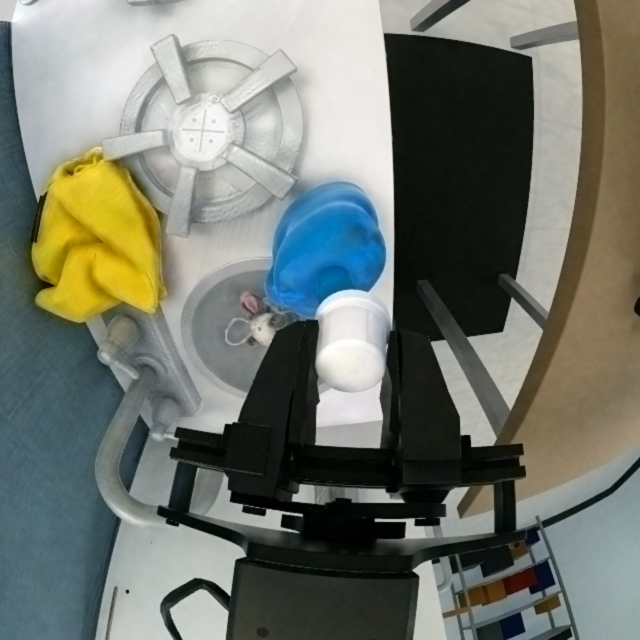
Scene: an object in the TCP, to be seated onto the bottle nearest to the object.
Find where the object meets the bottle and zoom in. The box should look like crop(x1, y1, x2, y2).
crop(300, 270, 440, 410)
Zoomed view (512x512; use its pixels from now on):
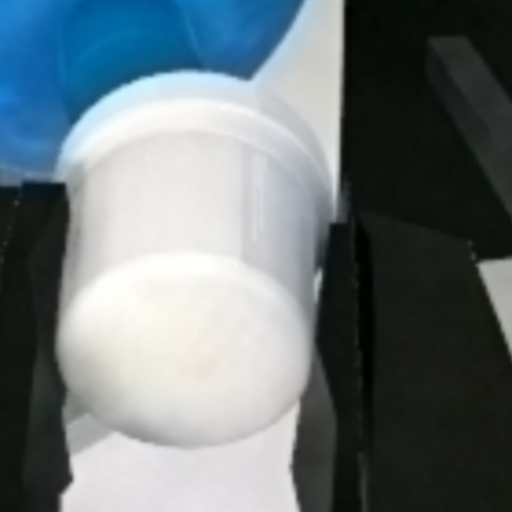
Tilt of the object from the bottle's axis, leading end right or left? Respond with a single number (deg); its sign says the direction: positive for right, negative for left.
8.5
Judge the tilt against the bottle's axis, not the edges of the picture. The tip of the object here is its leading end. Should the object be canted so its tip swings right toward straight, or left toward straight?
Left
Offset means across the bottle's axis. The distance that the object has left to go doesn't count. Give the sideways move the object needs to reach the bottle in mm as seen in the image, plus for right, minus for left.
-3.6 mm
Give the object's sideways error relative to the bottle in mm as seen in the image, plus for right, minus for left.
+3.6 mm
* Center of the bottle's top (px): (136, 97)
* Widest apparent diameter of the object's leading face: 276 px
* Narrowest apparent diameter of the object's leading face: 229 px
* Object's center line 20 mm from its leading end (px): (186, 334)
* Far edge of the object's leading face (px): (212, 297)
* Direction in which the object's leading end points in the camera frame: [0.11, -0.55, 0.83]
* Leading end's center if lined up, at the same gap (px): (154, 199)
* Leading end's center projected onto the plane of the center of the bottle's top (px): (169, 89)
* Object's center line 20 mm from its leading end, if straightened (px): (224, 334)
